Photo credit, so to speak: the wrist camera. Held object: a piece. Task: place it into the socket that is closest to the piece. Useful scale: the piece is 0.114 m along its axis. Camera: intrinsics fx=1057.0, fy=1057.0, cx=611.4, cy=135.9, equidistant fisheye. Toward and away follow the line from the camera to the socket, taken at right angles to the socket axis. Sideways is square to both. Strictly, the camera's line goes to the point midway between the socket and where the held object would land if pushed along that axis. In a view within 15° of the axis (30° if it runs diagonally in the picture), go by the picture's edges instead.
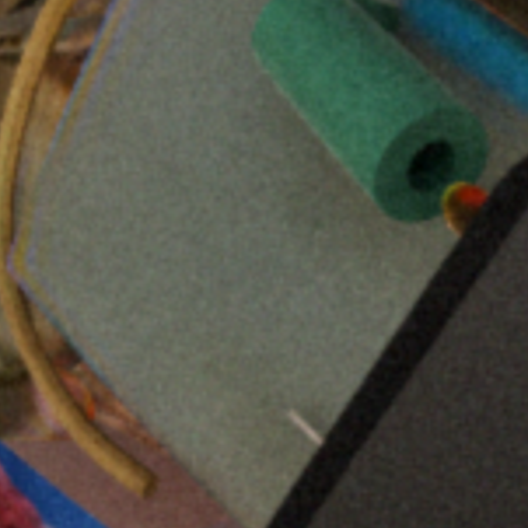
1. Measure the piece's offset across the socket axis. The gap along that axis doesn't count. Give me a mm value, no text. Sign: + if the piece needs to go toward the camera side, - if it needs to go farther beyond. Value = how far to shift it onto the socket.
4.8

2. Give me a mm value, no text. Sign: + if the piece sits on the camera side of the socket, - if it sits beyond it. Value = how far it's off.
-4.8

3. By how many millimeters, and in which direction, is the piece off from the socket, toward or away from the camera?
4.8 mm away from the camera
